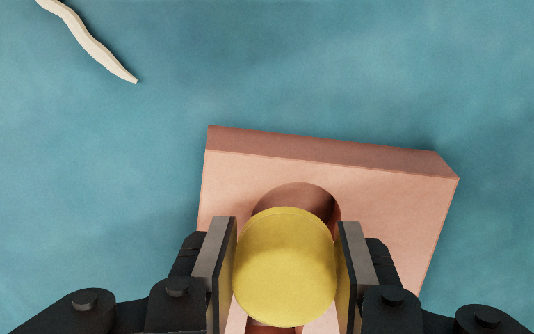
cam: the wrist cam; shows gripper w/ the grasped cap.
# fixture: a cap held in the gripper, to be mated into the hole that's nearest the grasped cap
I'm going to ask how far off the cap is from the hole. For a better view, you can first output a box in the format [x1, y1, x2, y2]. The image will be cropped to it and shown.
[210, 104, 440, 334]
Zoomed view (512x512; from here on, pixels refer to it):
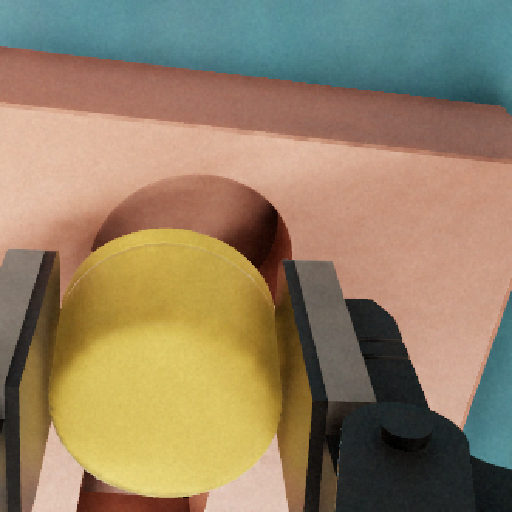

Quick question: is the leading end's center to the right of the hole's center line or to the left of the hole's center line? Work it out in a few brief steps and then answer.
Leading end at (167, 321), hole at (191, 264)
Gap along the axis ≈ 15.6 mm
Pushed straight in, it lands at (158, 263)
Its miss has a component of 32.5 px to the left
Scale that way ≈ 6.44 px/mm
Offset = 32.5 / 6.44 = 5.0 mm
Final answer: left

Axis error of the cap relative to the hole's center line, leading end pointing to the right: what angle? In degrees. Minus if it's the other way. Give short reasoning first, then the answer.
Leading end at (167, 321)
20 mm back along its center line: (164, 412)
If it were straight, that would be at (182, 412)
The difference has a component of 18.1 px to the left
At about 7.9 px/mm, that's 18.1 / 7.9 = 2.3 mm
Its back end leans asin(2.3 / 20) = 7° that way, so its leading end points to the right
Final answer: 7

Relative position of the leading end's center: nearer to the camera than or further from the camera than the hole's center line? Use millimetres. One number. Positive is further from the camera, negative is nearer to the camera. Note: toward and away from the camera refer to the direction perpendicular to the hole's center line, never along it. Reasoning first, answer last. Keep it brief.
Leading end at (167, 321), hole at (191, 264)
Gap along the axis ≈ 15.6 mm
Pushed straight in, it lands at (158, 263)
Its miss has a component of 7.5 px nearer to the camera
Scale that way ≈ 5.47 px/mm
Offset = 7.5 / 5.47 = 1.4 mm
Final answer: -1.4
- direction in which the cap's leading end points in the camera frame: [0.05, -0.43, 0.90]
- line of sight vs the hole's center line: 33°
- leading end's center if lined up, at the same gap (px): (203, 322)
